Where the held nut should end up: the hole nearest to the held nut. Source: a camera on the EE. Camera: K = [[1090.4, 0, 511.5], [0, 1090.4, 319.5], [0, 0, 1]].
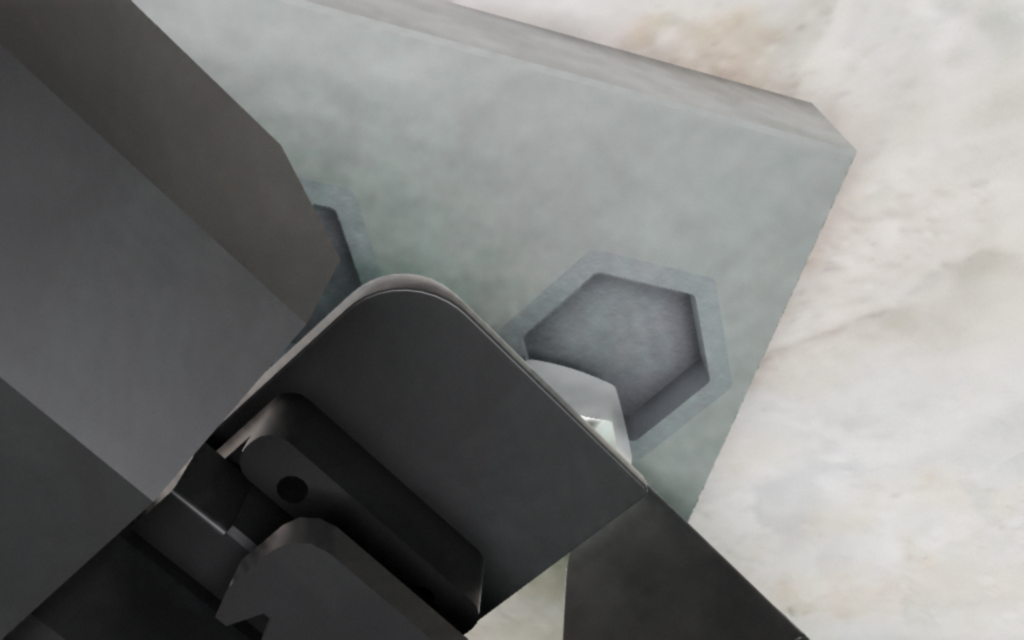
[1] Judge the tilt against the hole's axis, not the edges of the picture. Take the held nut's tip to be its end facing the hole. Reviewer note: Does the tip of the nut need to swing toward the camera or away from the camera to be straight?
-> The tip needs to swing 2° toward the camera.
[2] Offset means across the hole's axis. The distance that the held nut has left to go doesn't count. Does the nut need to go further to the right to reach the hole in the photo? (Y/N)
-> Y
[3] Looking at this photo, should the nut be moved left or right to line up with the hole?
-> It should be moved right.
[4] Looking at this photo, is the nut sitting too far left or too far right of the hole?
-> It's sitting too far left.
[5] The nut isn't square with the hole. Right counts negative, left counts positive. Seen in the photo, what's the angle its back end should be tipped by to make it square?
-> -10°
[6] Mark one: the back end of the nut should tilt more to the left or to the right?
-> right
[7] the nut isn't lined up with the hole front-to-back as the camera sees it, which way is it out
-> back, away from the camera
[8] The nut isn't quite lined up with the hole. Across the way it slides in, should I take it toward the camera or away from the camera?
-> toward
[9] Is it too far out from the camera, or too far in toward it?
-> Too far out from the camera, 7.6 mm.
